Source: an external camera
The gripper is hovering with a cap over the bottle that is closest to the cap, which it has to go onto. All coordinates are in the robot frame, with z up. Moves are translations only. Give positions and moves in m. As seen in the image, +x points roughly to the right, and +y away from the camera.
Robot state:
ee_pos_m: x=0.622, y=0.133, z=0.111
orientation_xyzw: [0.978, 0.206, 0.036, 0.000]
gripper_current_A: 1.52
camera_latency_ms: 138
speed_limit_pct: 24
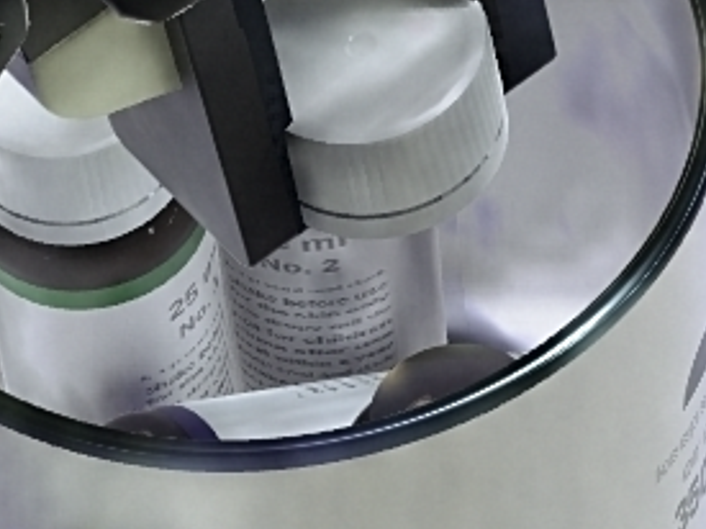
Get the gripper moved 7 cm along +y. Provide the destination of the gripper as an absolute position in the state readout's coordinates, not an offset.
x=0.622, y=0.203, z=0.111

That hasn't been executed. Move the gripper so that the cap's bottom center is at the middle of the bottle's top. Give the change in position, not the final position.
x=0.003, y=-0.006, z=-0.033
